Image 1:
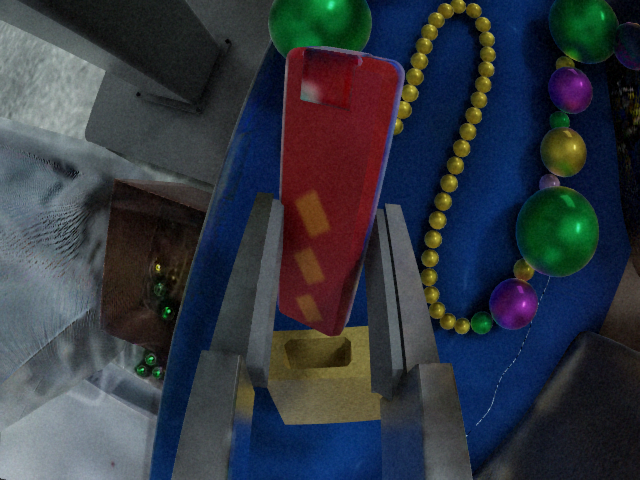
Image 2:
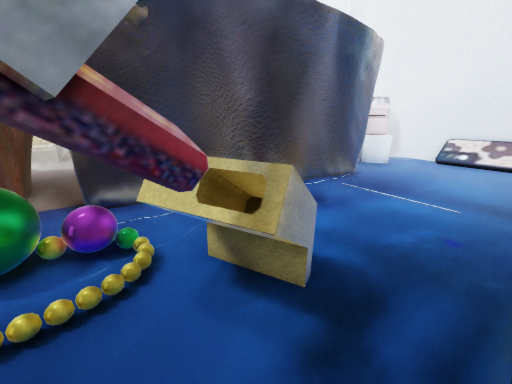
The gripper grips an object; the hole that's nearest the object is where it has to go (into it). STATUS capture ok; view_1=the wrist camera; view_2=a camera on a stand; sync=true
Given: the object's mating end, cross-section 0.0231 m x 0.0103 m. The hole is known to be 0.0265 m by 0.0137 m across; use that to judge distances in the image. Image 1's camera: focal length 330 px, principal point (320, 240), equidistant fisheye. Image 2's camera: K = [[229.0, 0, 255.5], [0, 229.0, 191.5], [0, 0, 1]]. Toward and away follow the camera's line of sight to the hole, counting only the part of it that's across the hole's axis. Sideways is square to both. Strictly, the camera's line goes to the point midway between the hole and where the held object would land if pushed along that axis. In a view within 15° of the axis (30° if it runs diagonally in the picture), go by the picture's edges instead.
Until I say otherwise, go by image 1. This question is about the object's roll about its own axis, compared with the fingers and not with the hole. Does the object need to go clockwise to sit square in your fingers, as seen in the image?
No
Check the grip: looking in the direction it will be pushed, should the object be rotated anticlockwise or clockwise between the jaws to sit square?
It should be rotated anticlockwise between the jaws.
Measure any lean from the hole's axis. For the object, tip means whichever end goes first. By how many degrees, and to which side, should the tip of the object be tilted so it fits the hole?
9.2° to the right
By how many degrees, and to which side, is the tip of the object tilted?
9.2° to the left
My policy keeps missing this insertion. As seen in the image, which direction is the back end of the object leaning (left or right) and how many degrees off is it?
Right, 9.2 degrees
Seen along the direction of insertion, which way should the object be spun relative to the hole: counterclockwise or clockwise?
It should be spun counterclockwise.
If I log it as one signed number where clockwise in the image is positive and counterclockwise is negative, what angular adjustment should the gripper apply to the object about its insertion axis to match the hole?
-28.8°
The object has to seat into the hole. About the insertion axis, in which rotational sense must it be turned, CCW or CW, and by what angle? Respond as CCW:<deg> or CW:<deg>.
CCW:28.8
